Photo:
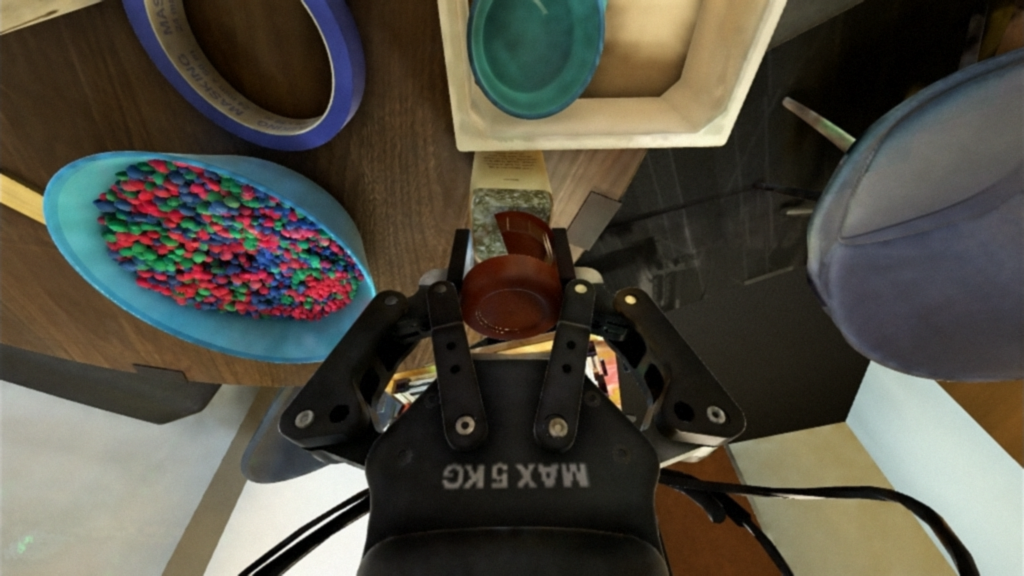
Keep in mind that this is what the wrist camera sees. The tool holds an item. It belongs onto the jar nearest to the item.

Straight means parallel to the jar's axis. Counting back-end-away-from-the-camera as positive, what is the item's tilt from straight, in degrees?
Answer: 3 degrees
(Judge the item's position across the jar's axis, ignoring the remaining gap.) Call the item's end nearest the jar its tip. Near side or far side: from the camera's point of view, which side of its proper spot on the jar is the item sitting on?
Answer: Far side
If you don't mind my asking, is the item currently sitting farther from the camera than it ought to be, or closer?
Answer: farther
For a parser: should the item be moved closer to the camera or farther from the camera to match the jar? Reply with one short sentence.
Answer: It should be moved closer to the camera.
